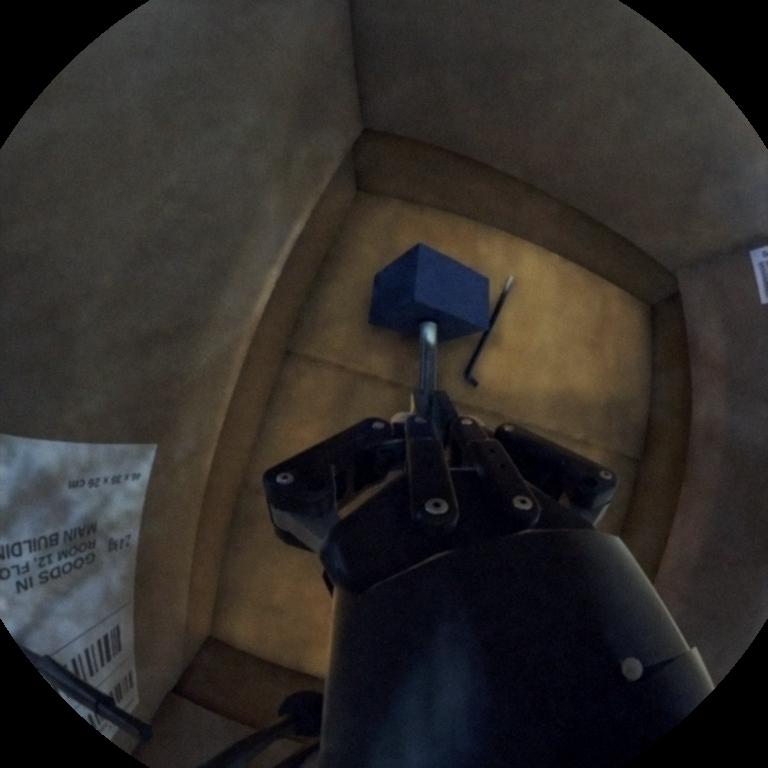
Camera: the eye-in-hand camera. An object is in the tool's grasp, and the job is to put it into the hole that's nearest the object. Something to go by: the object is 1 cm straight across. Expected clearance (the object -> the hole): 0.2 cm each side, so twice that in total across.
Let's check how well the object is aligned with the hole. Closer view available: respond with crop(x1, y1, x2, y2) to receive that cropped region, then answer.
crop(380, 300, 480, 400)
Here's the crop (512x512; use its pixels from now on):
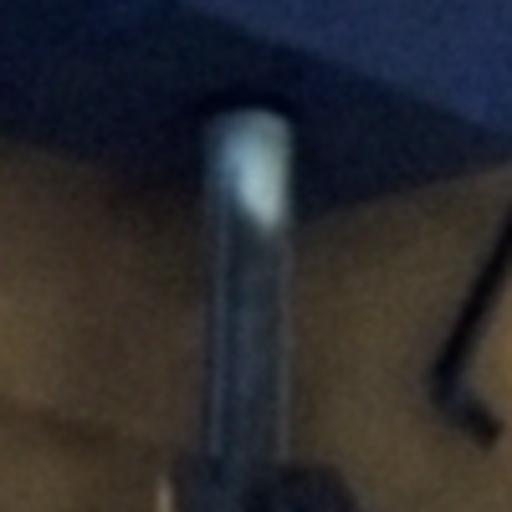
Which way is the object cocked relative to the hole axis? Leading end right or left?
left
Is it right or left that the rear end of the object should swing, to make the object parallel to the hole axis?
left
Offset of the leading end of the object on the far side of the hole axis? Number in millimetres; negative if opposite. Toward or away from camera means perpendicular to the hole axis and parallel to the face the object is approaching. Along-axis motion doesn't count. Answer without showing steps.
2
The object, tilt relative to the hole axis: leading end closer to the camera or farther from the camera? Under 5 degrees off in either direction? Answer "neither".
neither
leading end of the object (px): [248, 124]
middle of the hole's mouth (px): [250, 111]
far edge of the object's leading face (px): [247, 138]
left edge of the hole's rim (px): [191, 106]
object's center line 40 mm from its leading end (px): [241, 456]
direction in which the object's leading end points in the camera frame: [0.05, -0.99, 0.16]
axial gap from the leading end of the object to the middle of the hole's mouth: 1 mm
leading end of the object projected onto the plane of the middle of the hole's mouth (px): [248, 116]
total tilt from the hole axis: 4 degrees
